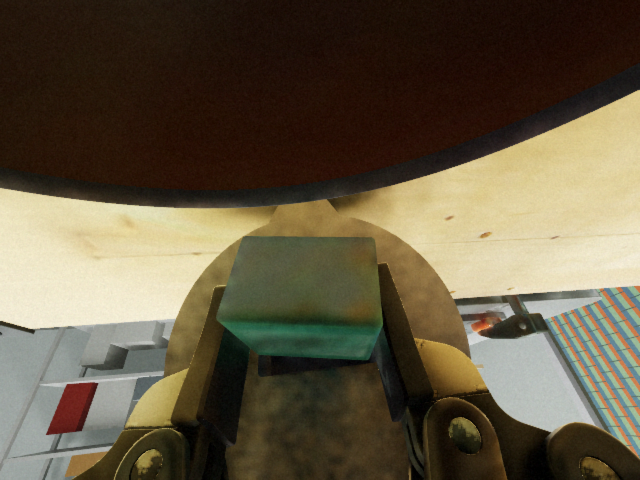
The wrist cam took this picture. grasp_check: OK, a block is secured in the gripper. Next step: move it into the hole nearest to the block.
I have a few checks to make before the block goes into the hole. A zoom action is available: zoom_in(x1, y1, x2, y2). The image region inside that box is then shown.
zoom_in(190, 200, 440, 450)
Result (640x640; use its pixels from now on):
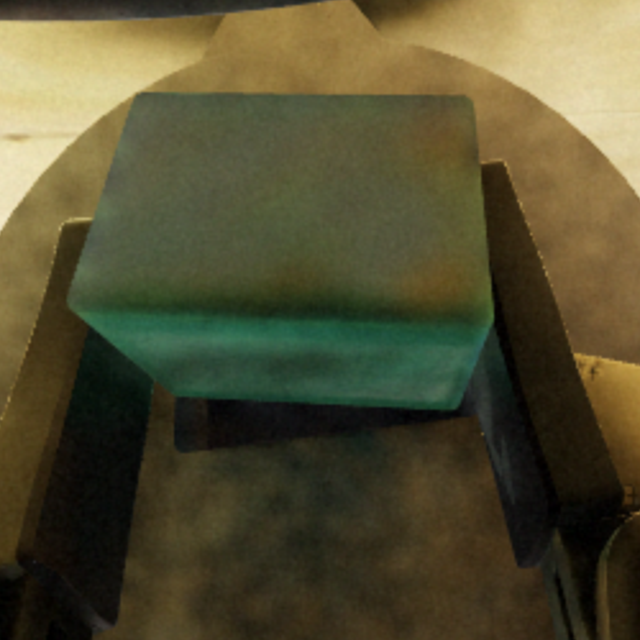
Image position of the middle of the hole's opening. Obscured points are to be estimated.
(318, 326)
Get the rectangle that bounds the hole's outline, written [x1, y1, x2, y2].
[173, 218, 482, 455]
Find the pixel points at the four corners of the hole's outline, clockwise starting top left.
(178, 250), (439, 218), (482, 414), (173, 455)
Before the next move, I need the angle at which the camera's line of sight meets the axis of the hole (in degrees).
14 degrees
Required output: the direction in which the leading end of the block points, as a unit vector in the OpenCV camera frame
[0.06, 0.61, 0.79]
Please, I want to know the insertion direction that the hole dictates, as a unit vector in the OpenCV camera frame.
[0.05, 0.55, 0.84]
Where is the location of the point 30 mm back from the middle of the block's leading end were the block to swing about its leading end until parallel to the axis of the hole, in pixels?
(300, 237)
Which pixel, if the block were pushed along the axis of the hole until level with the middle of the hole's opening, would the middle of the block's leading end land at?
(320, 319)
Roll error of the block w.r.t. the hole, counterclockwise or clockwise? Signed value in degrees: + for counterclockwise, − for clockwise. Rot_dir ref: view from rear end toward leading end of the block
-10
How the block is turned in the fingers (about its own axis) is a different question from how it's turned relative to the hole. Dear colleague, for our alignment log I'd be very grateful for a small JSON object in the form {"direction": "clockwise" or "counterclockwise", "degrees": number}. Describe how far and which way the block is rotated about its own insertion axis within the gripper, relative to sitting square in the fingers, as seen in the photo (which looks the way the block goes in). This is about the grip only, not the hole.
{"direction": "clockwise", "degrees": 9}
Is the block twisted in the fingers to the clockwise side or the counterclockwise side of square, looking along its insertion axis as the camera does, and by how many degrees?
the clockwise side, 9 degrees
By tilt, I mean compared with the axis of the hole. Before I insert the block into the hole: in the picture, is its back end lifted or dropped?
Lifted
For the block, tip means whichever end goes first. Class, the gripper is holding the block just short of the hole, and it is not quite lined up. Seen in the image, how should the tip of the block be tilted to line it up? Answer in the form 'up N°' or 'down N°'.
up 4°
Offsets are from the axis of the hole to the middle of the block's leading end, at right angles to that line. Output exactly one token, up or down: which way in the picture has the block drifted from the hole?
up
